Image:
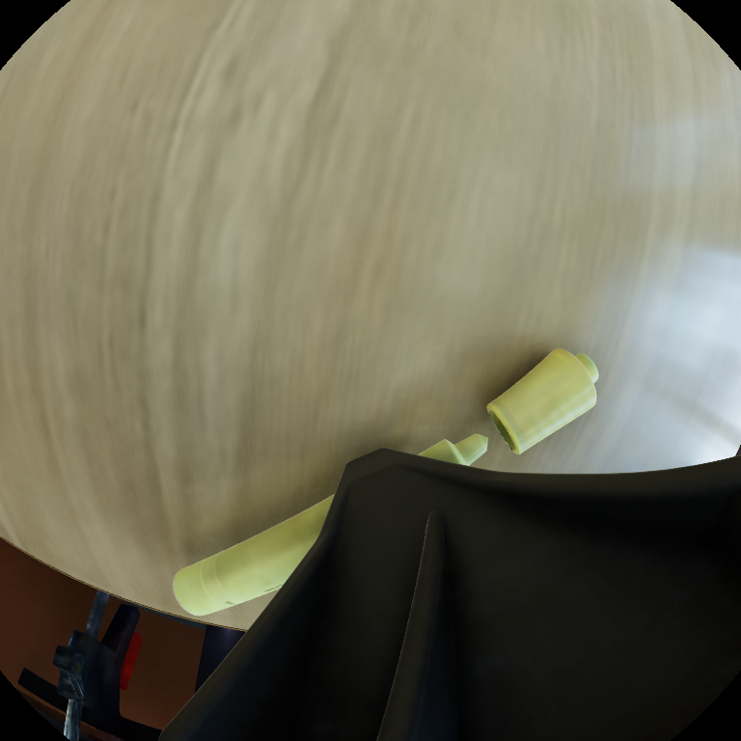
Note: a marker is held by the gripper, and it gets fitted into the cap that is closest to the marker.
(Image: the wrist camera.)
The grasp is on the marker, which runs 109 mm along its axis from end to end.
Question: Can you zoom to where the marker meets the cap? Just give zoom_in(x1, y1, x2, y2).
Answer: zoom_in(430, 380, 540, 490)
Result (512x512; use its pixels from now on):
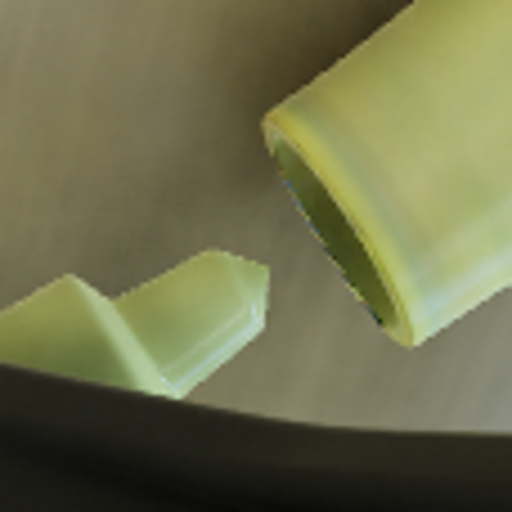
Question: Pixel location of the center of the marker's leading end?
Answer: (268, 267)
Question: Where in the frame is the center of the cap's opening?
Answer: (336, 233)
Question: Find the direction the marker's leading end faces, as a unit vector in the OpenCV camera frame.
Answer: [0.83, -0.56, -0.08]
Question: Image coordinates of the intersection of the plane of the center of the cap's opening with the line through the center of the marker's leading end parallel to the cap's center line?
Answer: (338, 219)
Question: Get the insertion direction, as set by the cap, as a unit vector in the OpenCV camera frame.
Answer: [0.83, -0.54, -0.10]
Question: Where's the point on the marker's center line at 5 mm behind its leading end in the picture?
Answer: (190, 320)
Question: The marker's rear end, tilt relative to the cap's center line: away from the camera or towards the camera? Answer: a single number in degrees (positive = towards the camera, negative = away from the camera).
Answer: 1
